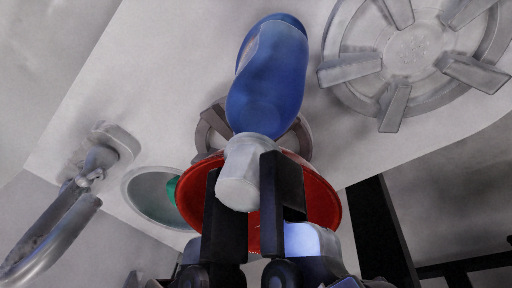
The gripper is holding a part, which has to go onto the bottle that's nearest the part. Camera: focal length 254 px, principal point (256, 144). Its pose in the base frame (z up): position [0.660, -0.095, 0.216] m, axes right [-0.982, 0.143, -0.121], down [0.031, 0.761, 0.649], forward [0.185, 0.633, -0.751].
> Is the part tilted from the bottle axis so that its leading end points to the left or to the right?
right
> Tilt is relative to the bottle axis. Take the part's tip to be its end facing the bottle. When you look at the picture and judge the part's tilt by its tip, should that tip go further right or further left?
The tip should go further left.
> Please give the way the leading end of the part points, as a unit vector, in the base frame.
[-0.12, 0.06, -0.99]
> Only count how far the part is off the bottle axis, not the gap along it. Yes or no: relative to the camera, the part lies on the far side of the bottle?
No
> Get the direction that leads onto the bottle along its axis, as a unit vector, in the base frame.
[0.00, 0.00, -1.00]
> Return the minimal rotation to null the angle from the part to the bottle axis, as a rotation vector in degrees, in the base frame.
[-3, -7, 0]
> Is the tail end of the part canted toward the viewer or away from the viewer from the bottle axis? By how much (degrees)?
toward, 1 deg
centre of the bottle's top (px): (259, 120)
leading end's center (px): (254, 155)
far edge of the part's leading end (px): (250, 175)
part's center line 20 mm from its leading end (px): (241, 188)
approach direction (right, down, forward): [0.12, -0.65, 0.75]
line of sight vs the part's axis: 43 deg
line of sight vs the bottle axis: 36 deg
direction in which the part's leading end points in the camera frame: [0.25, -0.60, 0.76]
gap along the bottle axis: 33 mm
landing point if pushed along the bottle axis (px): (262, 113)
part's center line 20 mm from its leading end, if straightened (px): (247, 191)
